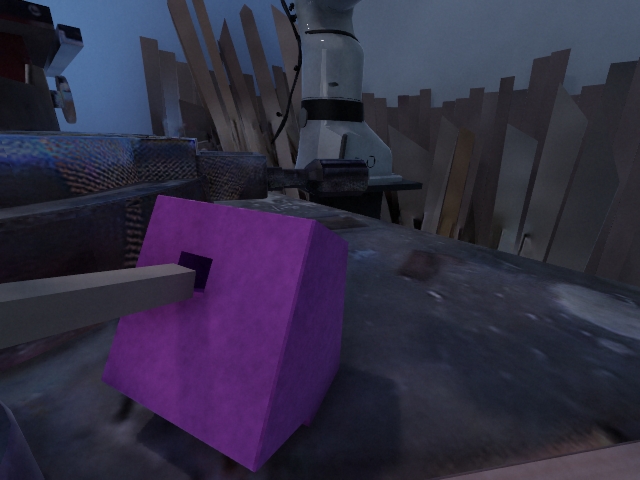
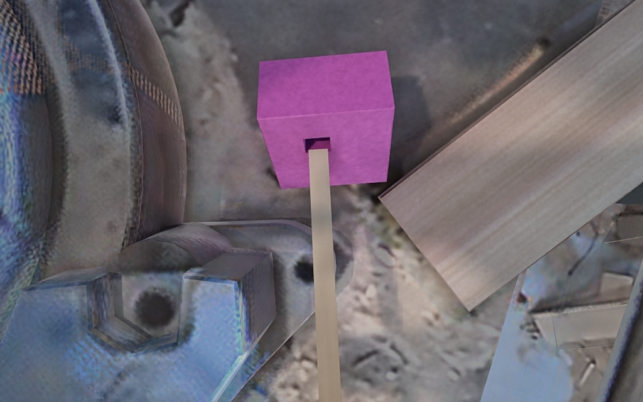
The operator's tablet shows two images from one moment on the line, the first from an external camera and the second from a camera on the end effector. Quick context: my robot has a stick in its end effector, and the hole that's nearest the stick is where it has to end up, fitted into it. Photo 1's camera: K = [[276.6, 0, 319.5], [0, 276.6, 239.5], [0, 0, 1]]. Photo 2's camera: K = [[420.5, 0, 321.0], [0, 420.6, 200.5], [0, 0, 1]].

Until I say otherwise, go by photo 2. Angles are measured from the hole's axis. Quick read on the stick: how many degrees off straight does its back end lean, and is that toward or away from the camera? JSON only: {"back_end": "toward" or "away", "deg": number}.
{"back_end": "away", "deg": 12}
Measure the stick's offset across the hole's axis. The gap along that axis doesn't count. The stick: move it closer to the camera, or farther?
Closer
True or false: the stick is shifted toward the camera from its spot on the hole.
False
